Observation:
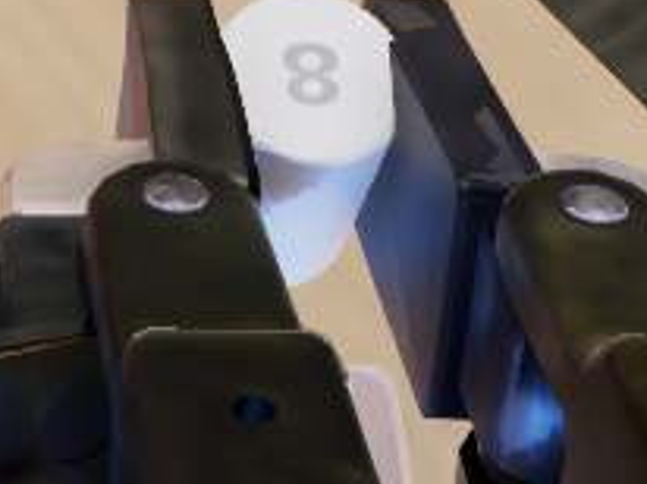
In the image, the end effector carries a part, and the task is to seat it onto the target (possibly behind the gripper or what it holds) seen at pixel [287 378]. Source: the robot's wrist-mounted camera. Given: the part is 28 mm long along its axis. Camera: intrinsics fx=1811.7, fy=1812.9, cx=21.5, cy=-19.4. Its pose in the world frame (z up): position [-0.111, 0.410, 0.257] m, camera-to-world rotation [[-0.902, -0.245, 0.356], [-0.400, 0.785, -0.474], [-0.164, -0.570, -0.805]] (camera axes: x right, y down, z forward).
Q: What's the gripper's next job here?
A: Tilt the part's rear end 12 degrees left and 5 degrees away from the camera, pivoting on its leading end. Move the part 4.9 mm toward the camera. Then guide it straight on.
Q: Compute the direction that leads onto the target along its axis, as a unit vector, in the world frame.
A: [0.00, 0.00, -1.00]
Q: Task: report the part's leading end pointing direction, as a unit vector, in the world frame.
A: [0.22, 0.01, -0.98]
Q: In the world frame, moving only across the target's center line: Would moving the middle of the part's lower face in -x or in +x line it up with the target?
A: -x
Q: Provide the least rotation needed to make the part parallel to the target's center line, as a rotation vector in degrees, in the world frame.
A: [0, 13, 0]
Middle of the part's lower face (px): (261, 203)
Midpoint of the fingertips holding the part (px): (276, 81)
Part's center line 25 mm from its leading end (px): (306, 87)
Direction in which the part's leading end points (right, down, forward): [-0.04, 0.51, 0.86]
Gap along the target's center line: 31.9 mm
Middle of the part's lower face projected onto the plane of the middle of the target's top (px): (277, 337)
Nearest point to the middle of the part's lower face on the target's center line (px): (272, 248)
